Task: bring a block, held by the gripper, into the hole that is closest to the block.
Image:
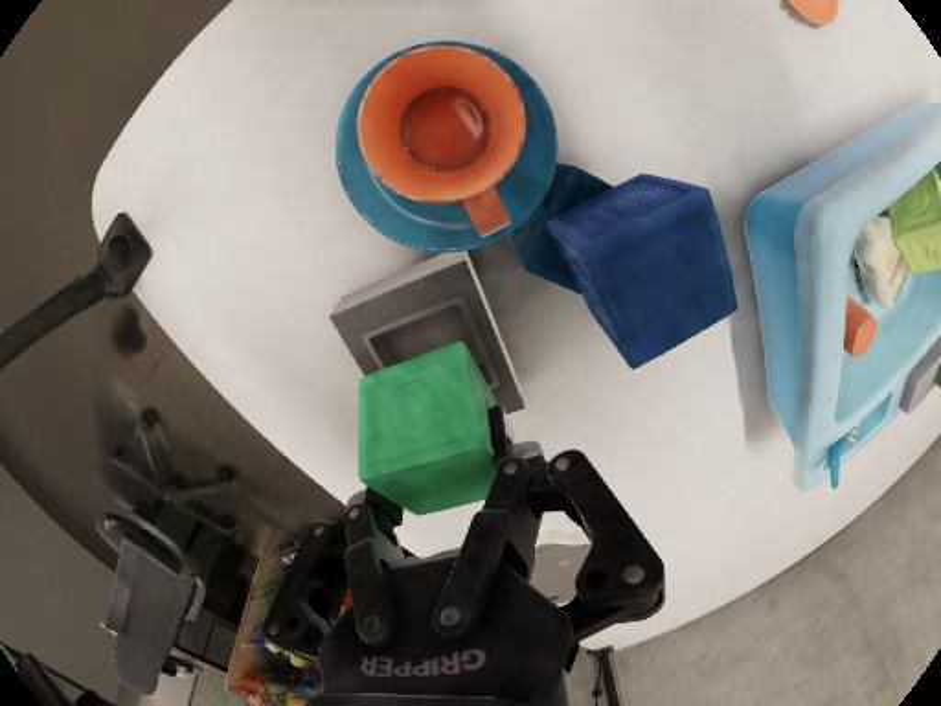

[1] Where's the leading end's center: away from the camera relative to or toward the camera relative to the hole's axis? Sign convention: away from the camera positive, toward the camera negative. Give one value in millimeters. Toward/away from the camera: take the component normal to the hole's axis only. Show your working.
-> Leading end at (431, 390), hole at (432, 361)
Gap along the axis ≈ 33.9 mm
Pushed straight in, it lands at (434, 356)
Its miss has a component of 5.9 px toward the camera
Scale that way ≈ 1.47 px/mm
Offset = 5.9 / 1.47 = 4.0 mm
Final answer: -4.0
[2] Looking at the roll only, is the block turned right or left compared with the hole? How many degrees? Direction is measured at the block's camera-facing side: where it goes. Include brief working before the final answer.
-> Across its leading end, its midline runs from (385, 406) to (481, 372)
Matched to the hole, that would run from (385, 406) to (481, 373)
So it's rolled about 0°
Final answer: 0 degrees
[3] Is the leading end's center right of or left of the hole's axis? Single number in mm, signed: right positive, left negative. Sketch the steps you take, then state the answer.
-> Leading end at (431, 390), hole at (432, 361)
Gap along the axis ≈ 33.9 mm
Pushed straight in, it lands at (434, 356)
Its miss has a component of 1.4 px right
Scale that way ≈ 1.72 px/mm
Offset = 1.4 / 1.72 = 0.8 mm
Final answer: 0.8
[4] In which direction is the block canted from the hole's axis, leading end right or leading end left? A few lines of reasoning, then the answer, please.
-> Leading end at (431, 390)
50 mm back along its center line: (443, 481)
If it were straight, that would be at (426, 462)
The difference has a component of 18.4 px right
At about 2.41 px/mm, that's 18.4 / 2.41 = 7.6 mm
Its tail end leans asin(7.6 / 50) = 9° that way, so its leading end points left
Final answer: left
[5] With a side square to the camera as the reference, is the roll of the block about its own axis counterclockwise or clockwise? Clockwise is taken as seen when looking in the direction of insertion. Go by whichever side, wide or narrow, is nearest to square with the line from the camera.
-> counterclockwise
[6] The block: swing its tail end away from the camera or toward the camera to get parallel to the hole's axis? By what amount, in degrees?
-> 16 degrees toward
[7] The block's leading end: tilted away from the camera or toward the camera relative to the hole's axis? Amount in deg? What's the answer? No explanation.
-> 16 degrees toward
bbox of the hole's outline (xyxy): [367, 302, 494, 411]
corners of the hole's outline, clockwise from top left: (367, 338), (459, 302), (494, 383), (410, 411)
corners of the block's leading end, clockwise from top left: (357, 377), (462, 338), (496, 400), (408, 429)
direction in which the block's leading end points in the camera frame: [-0.16, -0.72, 0.67]
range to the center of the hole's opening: 22.4 cm
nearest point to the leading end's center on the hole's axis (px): (429, 396)
